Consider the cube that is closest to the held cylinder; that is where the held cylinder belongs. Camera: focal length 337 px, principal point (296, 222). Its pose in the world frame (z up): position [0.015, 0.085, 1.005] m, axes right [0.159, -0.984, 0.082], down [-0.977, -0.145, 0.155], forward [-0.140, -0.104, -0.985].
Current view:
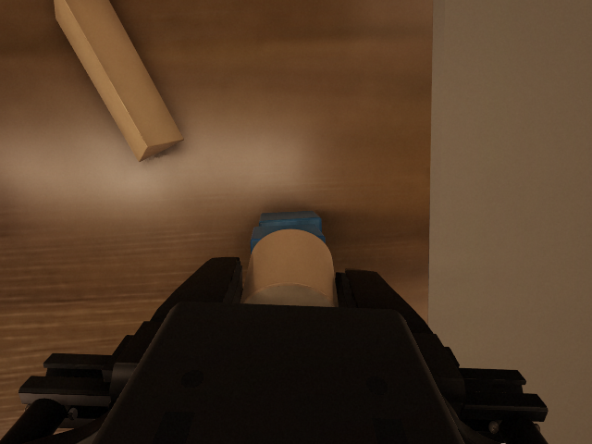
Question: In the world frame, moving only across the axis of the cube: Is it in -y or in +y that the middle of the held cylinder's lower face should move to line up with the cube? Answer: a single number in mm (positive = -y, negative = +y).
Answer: 0.6

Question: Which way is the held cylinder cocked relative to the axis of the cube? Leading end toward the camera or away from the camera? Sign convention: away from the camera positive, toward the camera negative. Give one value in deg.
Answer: -18

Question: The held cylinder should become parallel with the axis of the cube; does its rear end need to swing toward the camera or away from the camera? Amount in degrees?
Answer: toward, 18 degrees

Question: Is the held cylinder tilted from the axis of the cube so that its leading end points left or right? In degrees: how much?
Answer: right, 9 degrees

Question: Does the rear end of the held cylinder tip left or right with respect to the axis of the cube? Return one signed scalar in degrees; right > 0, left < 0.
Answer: -9

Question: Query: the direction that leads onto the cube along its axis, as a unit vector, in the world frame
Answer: [0.00, 0.00, -1.00]

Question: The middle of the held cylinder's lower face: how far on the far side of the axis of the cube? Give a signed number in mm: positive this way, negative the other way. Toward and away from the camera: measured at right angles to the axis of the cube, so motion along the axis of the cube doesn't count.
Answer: -5.8

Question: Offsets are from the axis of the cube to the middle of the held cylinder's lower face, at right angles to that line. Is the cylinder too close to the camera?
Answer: Yes.

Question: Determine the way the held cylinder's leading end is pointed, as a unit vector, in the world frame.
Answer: [0.34, -0.03, -0.94]

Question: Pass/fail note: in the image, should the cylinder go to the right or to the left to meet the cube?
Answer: To the left

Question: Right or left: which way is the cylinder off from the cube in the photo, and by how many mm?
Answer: Right, 1.6 mm

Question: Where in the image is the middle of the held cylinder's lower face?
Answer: (291, 264)

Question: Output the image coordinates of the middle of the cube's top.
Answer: (288, 273)

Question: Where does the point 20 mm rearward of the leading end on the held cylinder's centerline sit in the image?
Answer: (289, 302)

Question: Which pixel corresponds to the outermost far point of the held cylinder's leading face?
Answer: (299, 295)

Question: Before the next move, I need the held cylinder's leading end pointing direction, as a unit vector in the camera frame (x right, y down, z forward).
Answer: [0.01, -0.48, 0.88]

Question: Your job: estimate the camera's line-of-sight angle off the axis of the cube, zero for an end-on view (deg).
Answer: 18 degrees

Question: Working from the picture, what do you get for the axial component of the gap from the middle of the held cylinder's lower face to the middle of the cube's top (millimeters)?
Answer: 8.6 mm

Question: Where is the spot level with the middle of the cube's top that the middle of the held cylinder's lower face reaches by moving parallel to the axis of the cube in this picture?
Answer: (289, 257)
